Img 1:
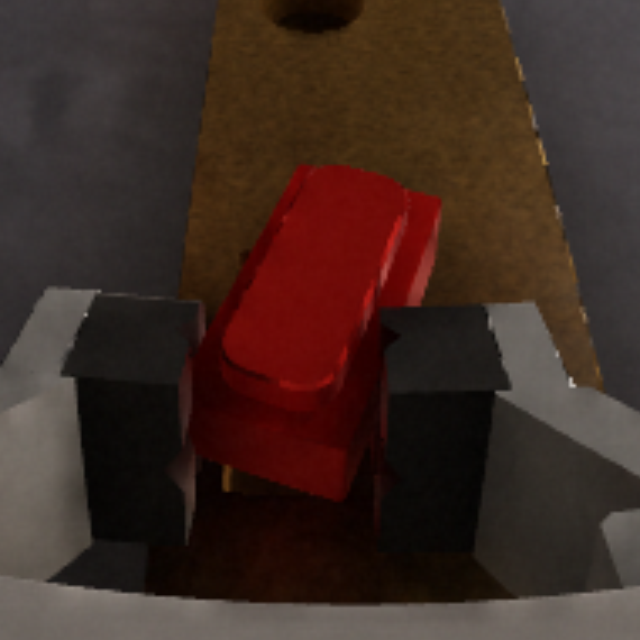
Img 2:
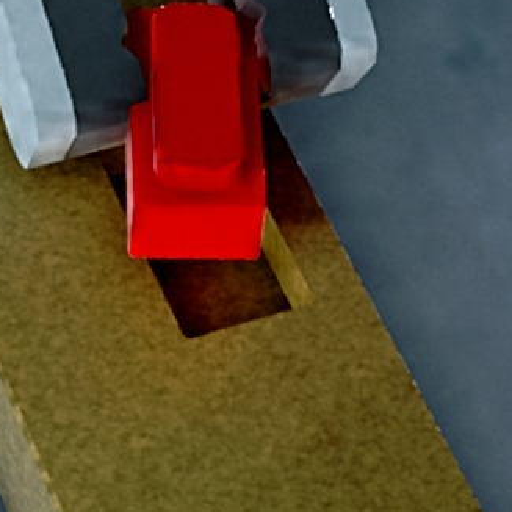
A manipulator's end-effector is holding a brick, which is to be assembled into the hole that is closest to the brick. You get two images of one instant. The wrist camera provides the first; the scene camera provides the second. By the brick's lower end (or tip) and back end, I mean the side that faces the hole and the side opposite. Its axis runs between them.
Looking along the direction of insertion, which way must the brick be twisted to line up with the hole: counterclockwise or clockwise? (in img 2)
counterclockwise

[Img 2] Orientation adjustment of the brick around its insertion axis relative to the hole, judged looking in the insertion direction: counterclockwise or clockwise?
counterclockwise

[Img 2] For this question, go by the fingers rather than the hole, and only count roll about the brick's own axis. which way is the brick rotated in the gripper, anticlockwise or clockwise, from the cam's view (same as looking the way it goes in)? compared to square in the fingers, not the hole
clockwise

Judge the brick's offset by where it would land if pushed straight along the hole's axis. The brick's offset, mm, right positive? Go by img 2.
-2 mm

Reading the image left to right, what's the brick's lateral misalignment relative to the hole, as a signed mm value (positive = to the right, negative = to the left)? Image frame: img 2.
-2 mm

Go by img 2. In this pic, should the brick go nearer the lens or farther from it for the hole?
Nearer

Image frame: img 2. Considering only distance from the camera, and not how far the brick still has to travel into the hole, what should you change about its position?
Move it closer to the camera
